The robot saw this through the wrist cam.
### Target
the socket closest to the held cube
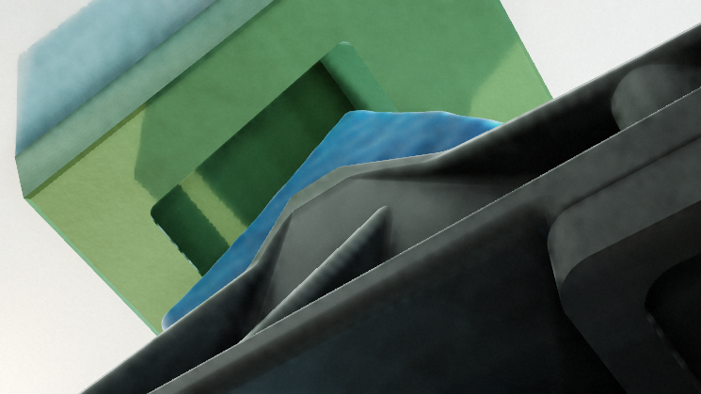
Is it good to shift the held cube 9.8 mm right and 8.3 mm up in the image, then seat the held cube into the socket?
No. Tilt the held cube's rear end 4 degrees left and 6 degrees down in the image, pivoting on its leading end. Roll it 3 degrees clockwise, as seen from its rear end. Then make that move, and guide it straight in.
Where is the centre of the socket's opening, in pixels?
[326, 221]
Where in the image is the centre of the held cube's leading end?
[349, 306]
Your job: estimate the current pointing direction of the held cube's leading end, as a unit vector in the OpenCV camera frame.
[-0.47, -0.09, 0.88]
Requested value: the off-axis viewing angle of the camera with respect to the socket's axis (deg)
27
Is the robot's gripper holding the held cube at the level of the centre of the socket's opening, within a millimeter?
no
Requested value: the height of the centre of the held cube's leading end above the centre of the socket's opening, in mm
35.5
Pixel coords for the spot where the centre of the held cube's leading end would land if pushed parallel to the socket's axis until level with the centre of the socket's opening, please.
[290, 258]
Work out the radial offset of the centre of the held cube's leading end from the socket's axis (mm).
12.9
